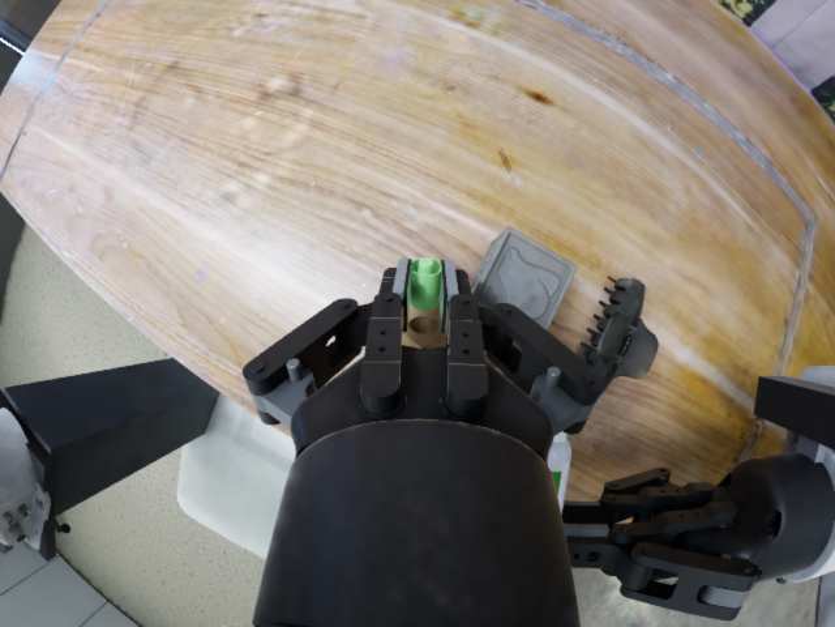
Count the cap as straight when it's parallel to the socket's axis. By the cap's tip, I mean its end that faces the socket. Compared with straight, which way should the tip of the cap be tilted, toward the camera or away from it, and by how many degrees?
Toward the camera, 7°
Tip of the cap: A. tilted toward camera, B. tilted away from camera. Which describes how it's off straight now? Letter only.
B
